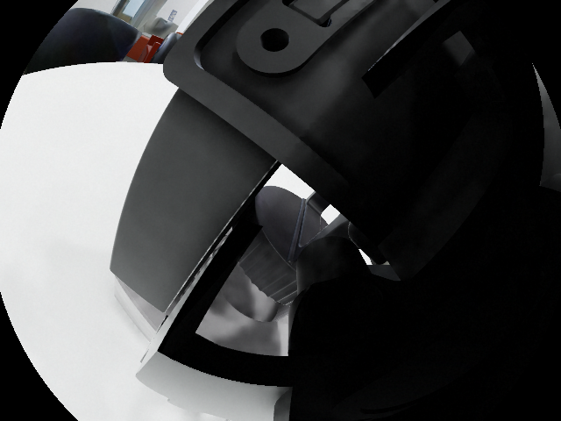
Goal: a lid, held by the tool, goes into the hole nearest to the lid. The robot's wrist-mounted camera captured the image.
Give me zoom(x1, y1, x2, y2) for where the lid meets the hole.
zoom(130, 130, 410, 410)
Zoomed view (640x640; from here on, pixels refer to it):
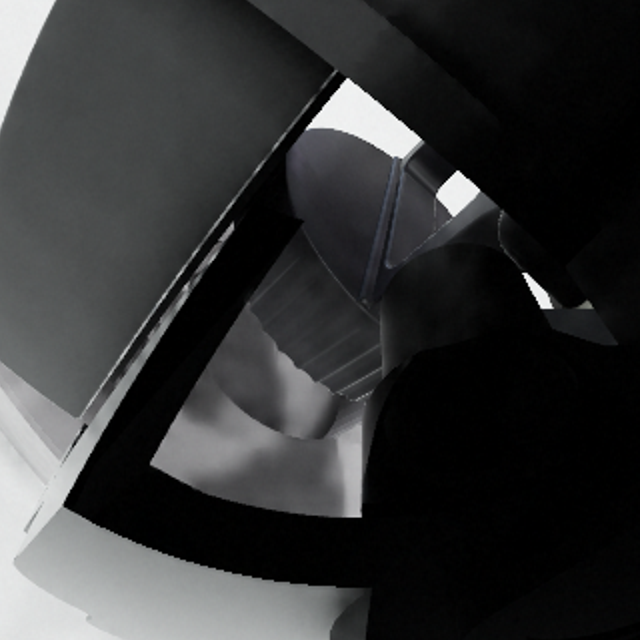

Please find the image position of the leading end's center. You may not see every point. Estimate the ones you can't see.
[346, 284]

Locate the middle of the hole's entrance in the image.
[292, 329]

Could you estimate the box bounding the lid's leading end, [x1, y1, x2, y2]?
[229, 182, 438, 407]

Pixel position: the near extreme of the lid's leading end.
[271, 344]

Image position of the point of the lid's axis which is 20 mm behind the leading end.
[400, 238]

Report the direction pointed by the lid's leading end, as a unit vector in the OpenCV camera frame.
[-0.62, 0.64, 0.44]

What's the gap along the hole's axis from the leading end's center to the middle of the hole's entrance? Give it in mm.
34.8 mm

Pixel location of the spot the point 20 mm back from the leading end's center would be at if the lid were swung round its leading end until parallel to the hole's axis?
[400, 238]

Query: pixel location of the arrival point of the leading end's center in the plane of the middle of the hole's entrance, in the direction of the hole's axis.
[273, 343]

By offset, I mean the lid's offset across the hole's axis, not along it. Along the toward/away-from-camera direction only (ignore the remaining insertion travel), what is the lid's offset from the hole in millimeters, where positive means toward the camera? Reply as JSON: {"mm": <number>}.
{"mm": 10.7}

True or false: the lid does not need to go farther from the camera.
False

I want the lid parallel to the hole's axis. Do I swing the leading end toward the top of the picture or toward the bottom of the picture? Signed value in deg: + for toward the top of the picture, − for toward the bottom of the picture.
1

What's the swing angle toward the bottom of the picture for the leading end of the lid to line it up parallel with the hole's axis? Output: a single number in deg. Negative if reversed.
-1
